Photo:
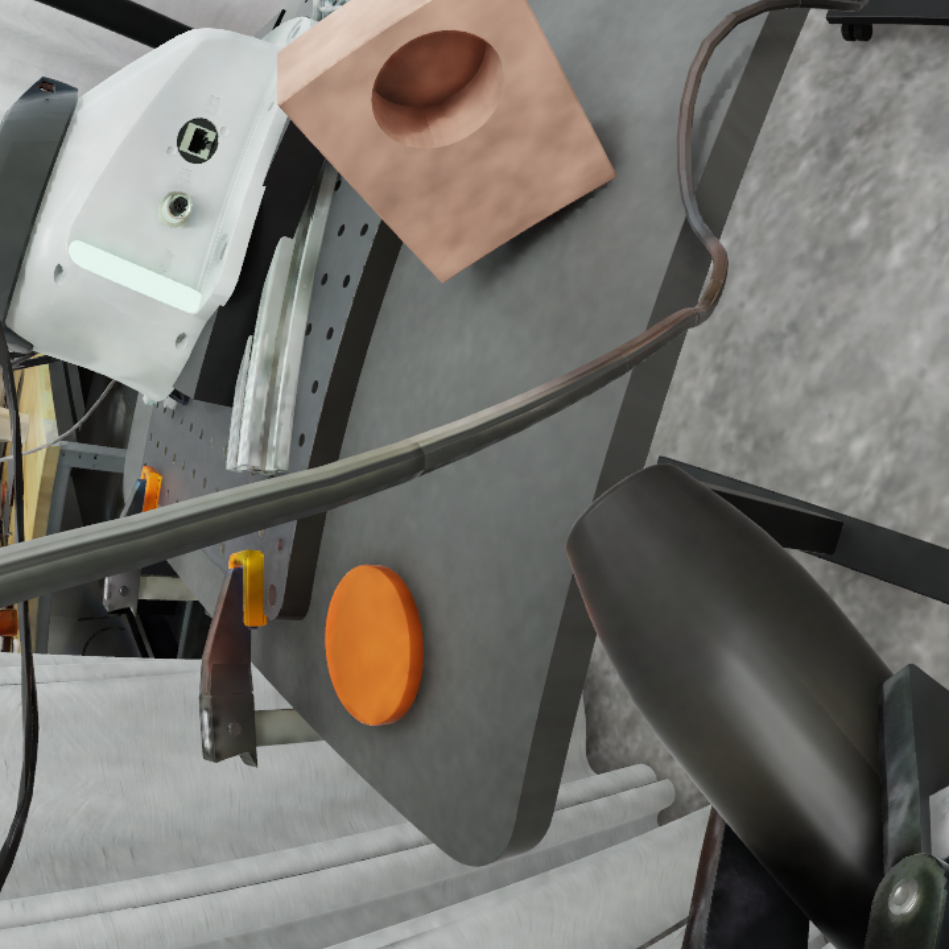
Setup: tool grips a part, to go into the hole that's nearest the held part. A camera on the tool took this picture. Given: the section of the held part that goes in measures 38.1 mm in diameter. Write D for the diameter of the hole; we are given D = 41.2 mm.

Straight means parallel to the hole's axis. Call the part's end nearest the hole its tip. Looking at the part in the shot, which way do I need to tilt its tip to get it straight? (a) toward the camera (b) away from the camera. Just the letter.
b
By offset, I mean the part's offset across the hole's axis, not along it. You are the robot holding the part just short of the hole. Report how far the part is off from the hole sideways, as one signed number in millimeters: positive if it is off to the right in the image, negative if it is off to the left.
+1.8 mm
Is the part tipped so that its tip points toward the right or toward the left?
Its tip points toward the left.
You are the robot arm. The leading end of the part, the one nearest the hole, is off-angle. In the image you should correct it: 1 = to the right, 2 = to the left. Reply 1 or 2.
1
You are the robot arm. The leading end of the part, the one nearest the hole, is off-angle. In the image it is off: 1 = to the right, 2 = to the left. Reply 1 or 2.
2
